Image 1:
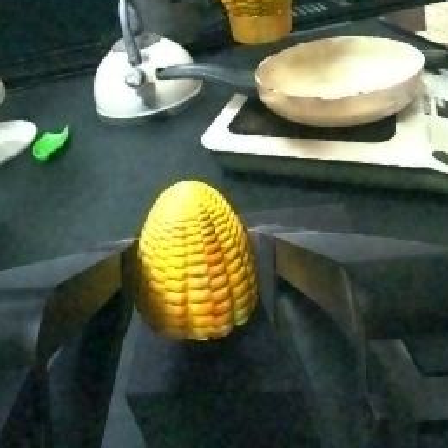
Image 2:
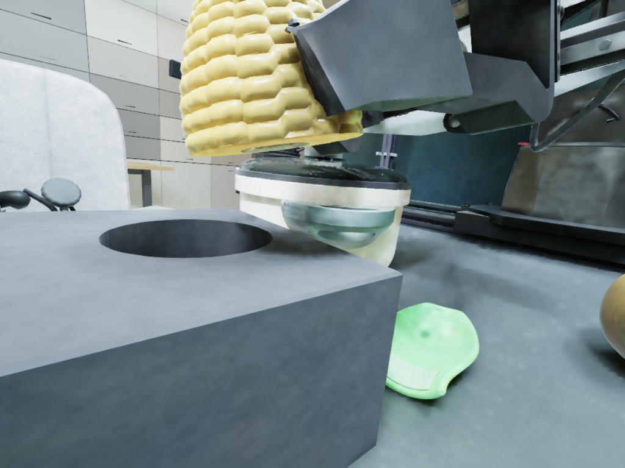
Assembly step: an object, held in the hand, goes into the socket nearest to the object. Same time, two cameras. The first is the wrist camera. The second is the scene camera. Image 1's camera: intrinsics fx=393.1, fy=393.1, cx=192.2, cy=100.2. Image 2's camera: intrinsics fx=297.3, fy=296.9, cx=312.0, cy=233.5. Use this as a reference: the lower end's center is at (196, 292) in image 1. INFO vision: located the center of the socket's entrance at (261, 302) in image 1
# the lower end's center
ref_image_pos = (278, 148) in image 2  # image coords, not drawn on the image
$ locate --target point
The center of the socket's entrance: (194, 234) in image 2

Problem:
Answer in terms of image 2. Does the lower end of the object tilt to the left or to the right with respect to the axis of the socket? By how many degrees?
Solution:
right, 12 degrees
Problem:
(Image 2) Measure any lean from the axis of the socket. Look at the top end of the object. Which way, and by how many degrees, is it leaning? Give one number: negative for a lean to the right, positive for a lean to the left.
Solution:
+12°
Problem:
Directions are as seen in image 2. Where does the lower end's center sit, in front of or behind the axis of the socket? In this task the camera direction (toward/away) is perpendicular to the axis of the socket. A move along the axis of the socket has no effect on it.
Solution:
in front
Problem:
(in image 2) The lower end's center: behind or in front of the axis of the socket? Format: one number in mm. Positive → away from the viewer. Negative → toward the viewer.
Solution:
-11.9
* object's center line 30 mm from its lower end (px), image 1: (189, 208)
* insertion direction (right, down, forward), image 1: [0.20, 0.90, 0.40]
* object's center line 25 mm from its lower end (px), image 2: (260, 27)
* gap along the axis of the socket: 23.9 mm
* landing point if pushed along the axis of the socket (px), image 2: (272, 246)
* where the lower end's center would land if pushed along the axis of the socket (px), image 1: (210, 340)
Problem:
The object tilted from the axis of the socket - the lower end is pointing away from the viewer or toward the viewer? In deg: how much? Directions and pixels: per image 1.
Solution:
toward, 9 degrees
